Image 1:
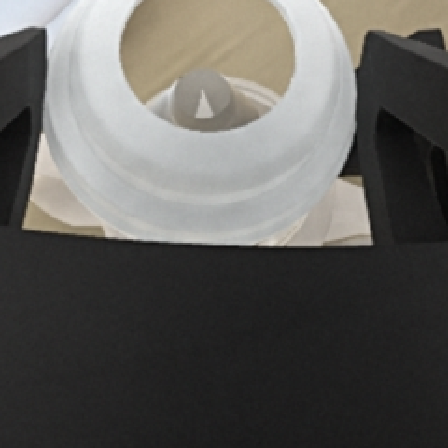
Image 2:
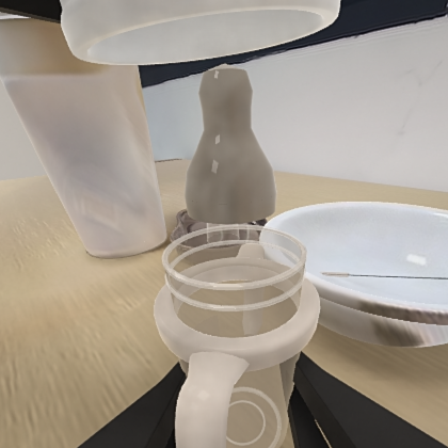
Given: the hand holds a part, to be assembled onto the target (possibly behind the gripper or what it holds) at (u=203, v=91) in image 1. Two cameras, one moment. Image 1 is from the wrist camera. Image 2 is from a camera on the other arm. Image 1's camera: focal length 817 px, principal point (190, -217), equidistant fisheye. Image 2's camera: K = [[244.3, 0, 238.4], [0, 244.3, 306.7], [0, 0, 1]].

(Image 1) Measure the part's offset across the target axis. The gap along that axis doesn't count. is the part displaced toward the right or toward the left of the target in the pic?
toward the left
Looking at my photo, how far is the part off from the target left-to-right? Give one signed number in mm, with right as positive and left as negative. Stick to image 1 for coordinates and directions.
-1 mm
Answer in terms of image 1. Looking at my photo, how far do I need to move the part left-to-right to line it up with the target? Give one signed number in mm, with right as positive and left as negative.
+1 mm
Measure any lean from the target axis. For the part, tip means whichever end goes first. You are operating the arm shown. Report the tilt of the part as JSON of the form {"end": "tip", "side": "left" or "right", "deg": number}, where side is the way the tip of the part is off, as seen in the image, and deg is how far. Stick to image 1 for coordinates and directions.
{"end": "tip", "side": "left", "deg": 4}
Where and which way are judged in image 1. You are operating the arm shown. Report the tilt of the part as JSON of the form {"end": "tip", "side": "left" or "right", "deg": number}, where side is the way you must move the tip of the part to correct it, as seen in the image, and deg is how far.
{"end": "tip", "side": "right", "deg": 4}
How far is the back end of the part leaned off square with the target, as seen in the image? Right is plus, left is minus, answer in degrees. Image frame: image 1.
4°
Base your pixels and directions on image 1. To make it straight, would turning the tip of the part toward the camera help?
Yes
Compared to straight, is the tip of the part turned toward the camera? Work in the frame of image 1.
No
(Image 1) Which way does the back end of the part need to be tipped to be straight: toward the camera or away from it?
The back end needs to be tipped away from the camera.
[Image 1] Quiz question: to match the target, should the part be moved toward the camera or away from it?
Away from it
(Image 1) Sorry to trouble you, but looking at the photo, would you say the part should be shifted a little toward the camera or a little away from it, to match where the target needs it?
away
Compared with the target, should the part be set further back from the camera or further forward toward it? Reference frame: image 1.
Further back
